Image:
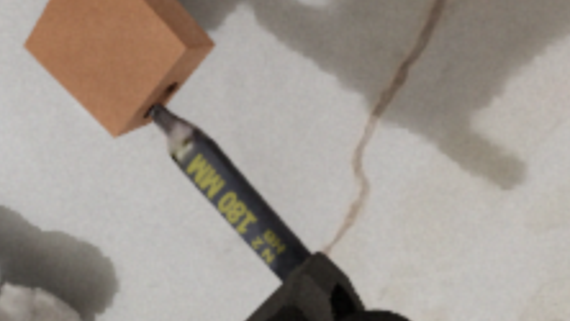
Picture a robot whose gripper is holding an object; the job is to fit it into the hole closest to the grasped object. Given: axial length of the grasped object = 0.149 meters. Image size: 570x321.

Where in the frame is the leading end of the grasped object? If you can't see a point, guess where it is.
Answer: (154, 108)

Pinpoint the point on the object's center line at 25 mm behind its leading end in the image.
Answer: (212, 173)

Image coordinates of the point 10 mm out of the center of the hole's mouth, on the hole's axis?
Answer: (184, 125)

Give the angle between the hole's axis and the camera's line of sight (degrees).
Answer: 78

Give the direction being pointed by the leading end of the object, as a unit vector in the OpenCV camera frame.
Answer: [-0.66, -0.74, -0.15]

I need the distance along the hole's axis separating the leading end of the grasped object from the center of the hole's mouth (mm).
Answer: 1

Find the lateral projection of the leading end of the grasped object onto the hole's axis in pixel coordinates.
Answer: (162, 102)

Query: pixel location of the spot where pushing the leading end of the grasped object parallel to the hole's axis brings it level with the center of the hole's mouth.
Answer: (152, 105)

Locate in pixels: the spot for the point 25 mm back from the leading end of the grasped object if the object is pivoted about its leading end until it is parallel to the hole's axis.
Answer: (214, 171)

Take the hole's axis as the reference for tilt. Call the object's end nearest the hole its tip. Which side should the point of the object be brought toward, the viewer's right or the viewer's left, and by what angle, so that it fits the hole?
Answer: The viewer's left, 2°

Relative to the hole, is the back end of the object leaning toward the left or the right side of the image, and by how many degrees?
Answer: Toward the left side, 2 degrees

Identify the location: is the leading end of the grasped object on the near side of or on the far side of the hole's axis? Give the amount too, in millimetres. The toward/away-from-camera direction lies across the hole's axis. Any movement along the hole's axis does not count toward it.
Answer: Unclear from this view: somewhere between 12 mm to the near side and 2 mm to the far side. A closer look or another angle would help.
